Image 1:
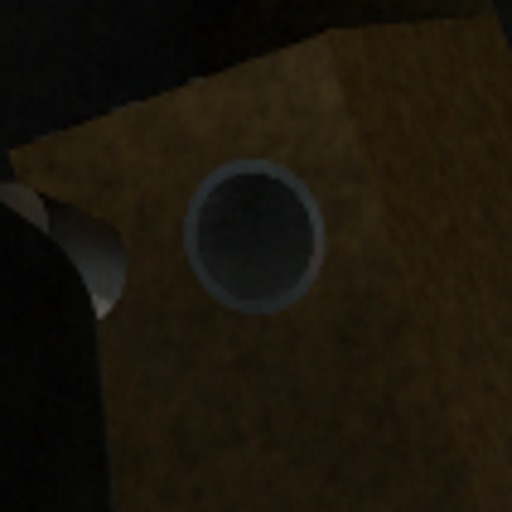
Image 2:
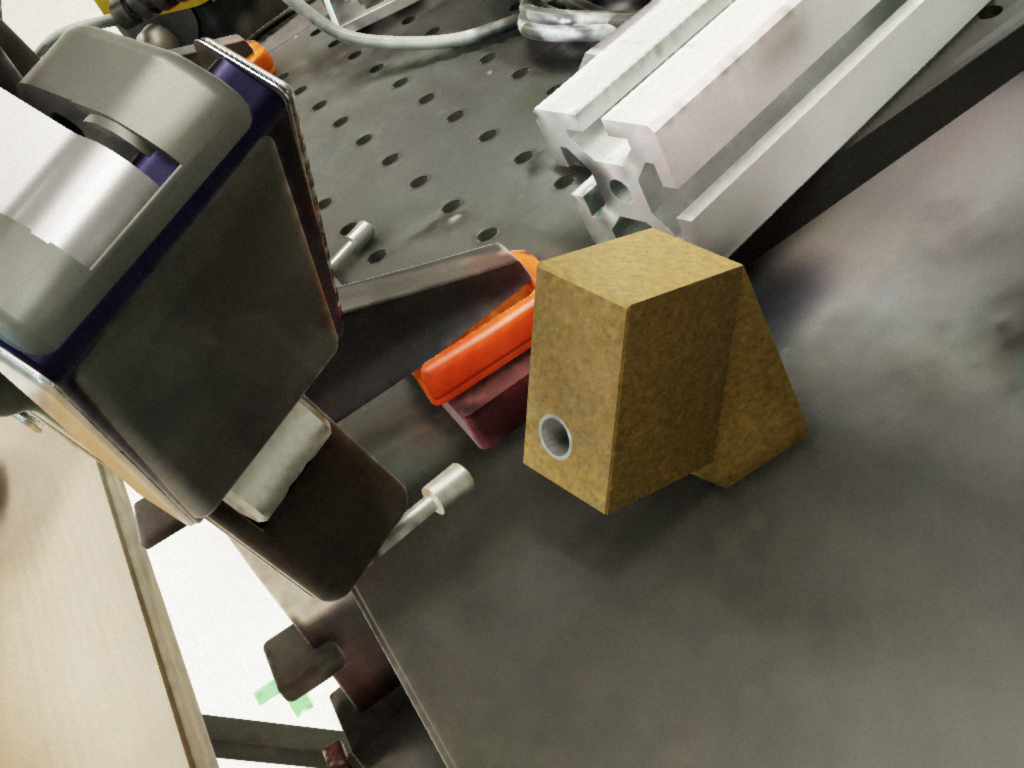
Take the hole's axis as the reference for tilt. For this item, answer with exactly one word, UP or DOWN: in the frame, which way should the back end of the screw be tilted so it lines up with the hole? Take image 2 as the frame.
UP
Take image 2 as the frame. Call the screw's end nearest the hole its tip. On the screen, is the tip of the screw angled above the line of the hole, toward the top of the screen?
Yes
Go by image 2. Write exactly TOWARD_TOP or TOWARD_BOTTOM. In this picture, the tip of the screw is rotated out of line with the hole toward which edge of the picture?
TOWARD_TOP
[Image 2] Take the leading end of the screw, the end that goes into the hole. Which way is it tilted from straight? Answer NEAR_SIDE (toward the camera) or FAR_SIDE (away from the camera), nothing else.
NEAR_SIDE
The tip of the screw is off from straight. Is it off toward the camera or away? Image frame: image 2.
toward
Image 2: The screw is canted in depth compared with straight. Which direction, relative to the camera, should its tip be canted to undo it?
Away from the camera
